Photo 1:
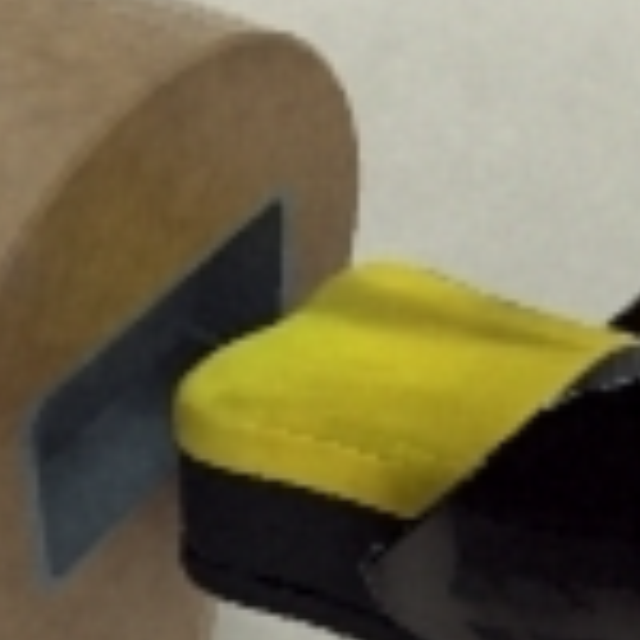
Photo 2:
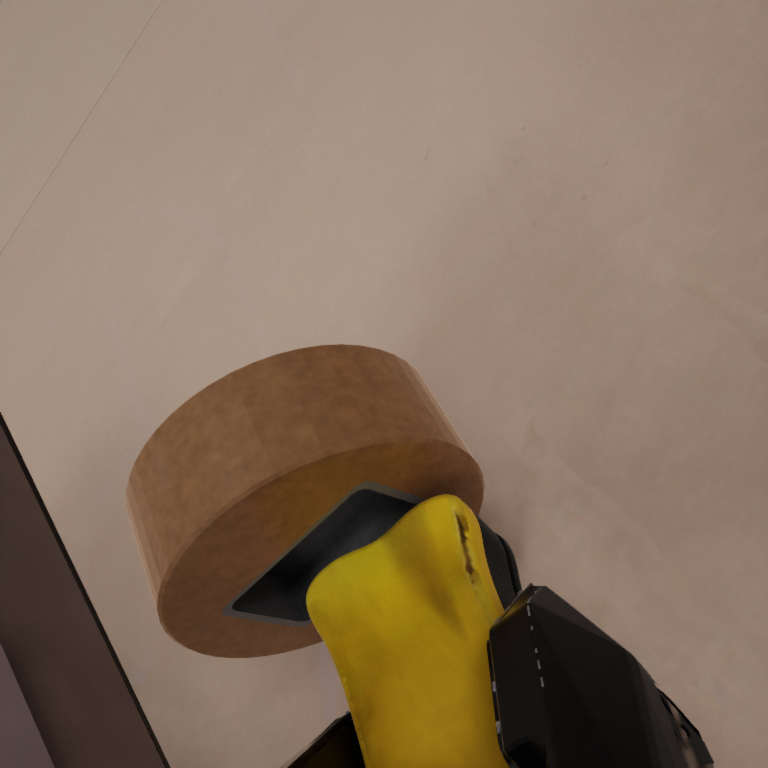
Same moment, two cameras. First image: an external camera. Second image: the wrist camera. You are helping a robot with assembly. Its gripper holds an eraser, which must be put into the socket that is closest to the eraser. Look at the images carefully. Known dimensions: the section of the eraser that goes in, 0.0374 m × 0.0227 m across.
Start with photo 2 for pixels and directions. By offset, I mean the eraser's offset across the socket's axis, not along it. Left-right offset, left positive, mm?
-12.6 mm

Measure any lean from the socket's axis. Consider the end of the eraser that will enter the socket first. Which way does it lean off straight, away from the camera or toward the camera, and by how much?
Away from the camera, 10°

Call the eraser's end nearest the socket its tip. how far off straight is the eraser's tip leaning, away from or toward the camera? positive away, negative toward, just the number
+10°

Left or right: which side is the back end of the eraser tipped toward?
Left

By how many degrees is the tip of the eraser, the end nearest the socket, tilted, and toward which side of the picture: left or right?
5° to the right

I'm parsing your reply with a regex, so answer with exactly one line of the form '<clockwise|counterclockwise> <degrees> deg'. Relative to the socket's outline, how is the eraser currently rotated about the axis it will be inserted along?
clockwise 11 deg

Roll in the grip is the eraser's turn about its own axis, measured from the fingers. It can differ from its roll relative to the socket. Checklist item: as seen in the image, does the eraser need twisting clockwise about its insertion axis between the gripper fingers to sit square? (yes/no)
No

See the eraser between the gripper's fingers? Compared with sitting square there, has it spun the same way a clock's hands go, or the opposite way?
It has spun the same way as a clock's hands, by 3°.
